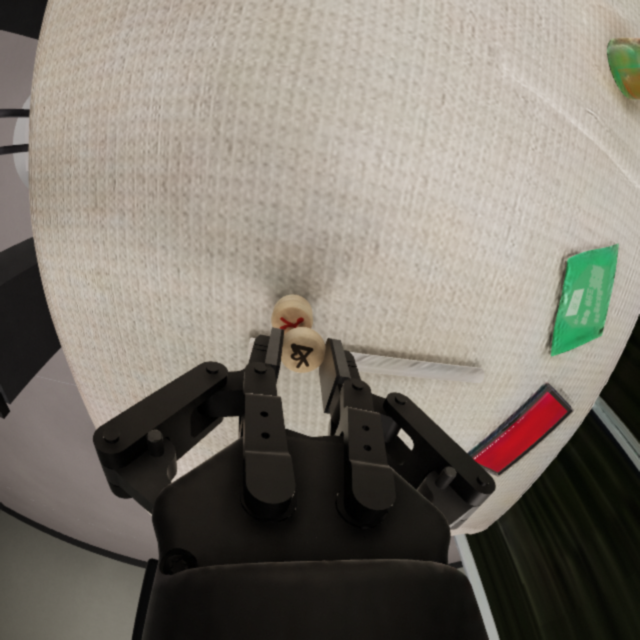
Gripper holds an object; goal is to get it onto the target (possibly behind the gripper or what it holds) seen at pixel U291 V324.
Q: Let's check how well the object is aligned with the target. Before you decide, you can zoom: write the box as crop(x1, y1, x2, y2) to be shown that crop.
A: crop(230, 290, 350, 410)
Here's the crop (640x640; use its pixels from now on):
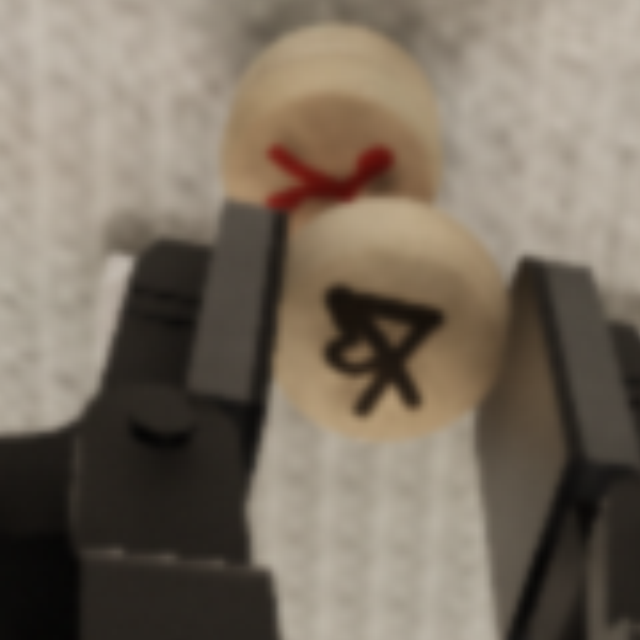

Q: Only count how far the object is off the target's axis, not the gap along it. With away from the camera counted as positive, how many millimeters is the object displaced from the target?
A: 3.6 mm

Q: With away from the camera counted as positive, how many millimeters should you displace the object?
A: -3.6 mm

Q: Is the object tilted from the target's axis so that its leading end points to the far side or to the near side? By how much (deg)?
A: far side, 2 deg

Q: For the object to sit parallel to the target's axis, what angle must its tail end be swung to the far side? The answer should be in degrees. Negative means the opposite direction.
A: 2

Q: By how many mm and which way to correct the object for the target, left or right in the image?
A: 6.0 mm left

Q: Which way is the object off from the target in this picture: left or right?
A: right
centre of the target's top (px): (330, 186)
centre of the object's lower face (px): (384, 292)
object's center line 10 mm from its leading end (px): (384, 344)
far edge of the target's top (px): (329, 276)
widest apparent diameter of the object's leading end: 228 px
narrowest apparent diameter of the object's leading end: 194 px
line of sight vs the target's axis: 29 deg
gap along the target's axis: 15.8 mm
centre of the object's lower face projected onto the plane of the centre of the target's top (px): (383, 215)
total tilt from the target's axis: 2 deg
